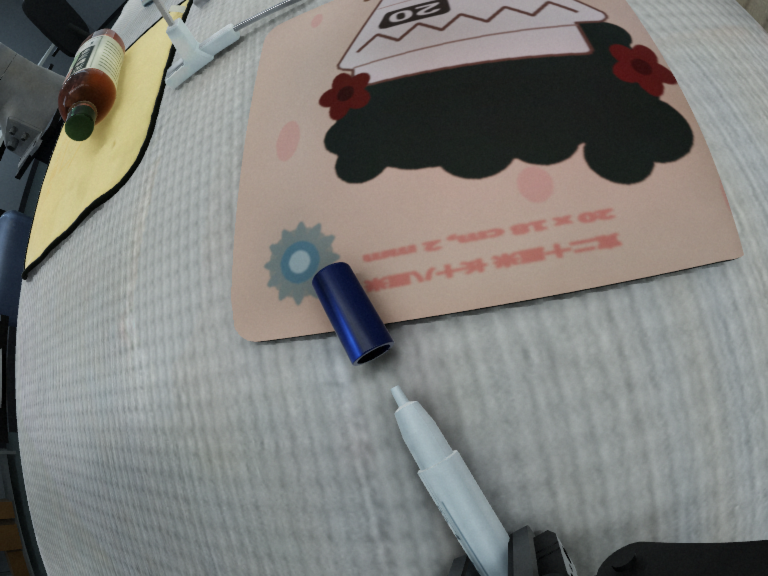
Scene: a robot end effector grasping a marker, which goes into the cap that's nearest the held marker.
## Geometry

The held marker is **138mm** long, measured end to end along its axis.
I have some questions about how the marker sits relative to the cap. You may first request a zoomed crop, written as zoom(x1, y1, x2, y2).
zoom(300, 330, 450, 480)
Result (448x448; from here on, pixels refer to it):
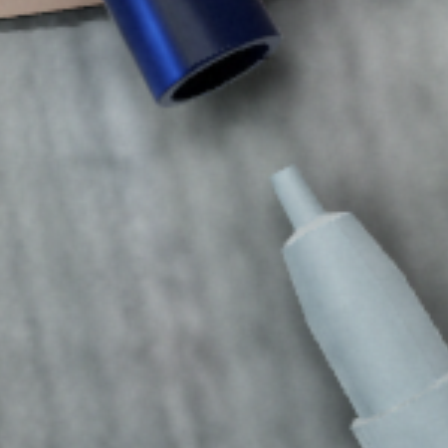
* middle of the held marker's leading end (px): x=282, y=171
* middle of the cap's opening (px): x=220, y=72
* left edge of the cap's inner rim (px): x=171, y=99
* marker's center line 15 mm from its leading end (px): x=354, y=297
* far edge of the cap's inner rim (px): x=226, y=82
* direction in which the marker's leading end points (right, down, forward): [-0.48, -0.80, 0.36]
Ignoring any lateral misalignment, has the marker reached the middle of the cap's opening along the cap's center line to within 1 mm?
no
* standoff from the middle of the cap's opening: 11.8 mm
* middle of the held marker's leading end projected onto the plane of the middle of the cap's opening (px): x=227, y=74
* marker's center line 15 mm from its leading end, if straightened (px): x=354, y=297
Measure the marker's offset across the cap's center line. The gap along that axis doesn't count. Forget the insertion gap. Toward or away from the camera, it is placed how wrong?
Too far away from the camera
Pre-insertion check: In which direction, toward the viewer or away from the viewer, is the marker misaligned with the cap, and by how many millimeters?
Away from the viewer, 2.2 mm
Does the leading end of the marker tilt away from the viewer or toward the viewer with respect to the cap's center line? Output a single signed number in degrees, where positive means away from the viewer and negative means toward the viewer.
0
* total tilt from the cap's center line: 1 degree
